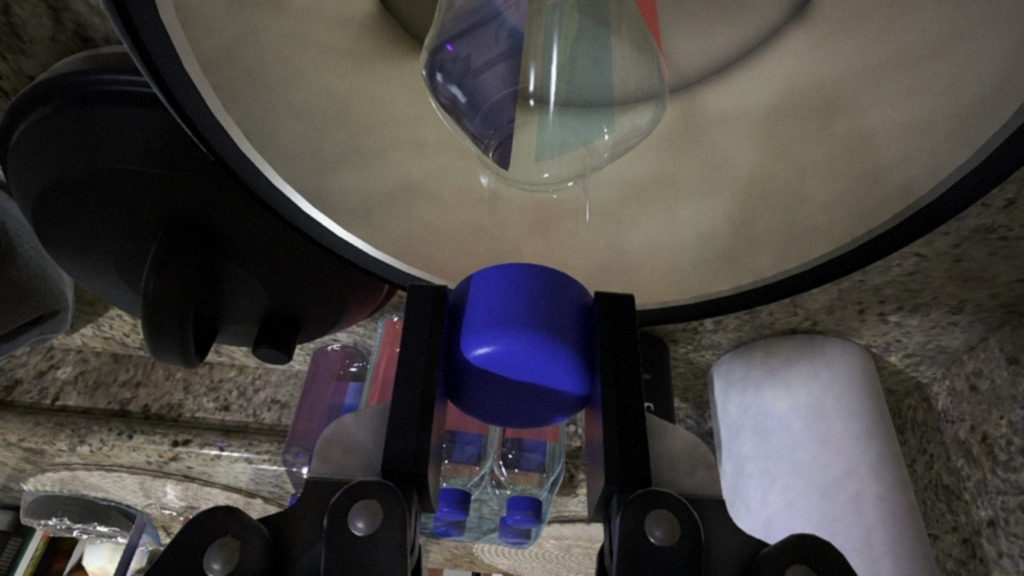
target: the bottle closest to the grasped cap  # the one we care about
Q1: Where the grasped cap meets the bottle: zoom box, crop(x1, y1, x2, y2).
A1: crop(320, 100, 690, 470)
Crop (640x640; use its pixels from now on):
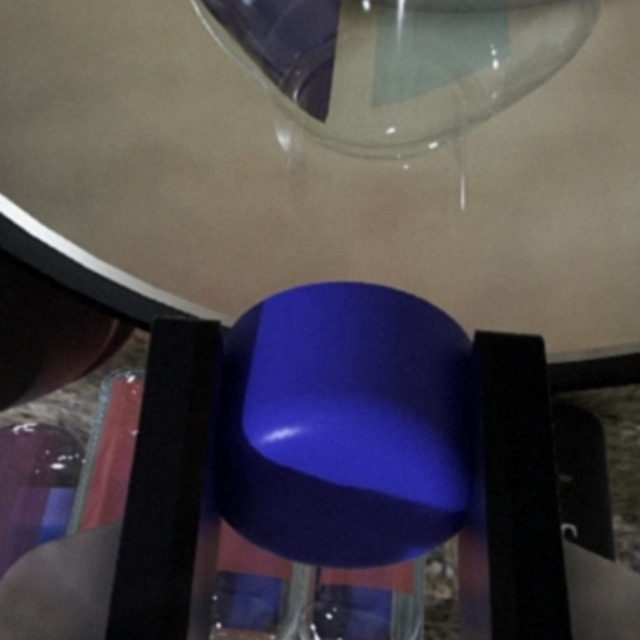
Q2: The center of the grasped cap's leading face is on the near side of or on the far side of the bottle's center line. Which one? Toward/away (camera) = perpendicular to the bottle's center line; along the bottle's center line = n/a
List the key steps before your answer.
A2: Leading end at (349, 371), bottle at (375, 191)
Gap along the axis ≈ 31.5 mm
Pushed straight on, it lands at (363, 181)
Its miss has a component of 9.6 px to the near side
Scale that way ≈ 4.96 px/mm
Offset = 9.6 / 4.96 = 1.9 mm
So: Near side
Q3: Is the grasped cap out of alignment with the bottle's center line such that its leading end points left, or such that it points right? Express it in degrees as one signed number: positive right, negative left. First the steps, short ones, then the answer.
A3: Leading end at (349, 371)
20 mm back along its center line: (340, 511)
If it were straight, that would be at (337, 523)
The difference has a component of 2.5 px right
At about 9.17 px/mm, that's 2.5 / 9.17 = 0.3 mm
Its rear end leans asin(0.3 / 20) = 1° that way, so its leading end points left
So: -1
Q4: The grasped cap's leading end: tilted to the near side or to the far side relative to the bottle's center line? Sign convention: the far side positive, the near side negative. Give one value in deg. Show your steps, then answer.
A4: If it were straight, the grasped cap would be seen about 57° from end-on
It's seen about 49° from end-on
Its rear end leans 57 - 49 = 8° to the near side, so its leading end points to the far side
So: 8
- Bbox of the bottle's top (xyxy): [284, 123, 467, 250]
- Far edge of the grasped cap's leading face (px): (344, 448)
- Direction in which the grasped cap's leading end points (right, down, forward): [0.06, -0.73, 0.68]
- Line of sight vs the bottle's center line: 47°
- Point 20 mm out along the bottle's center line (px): (367, 306)
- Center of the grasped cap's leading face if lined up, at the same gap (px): (362, 381)
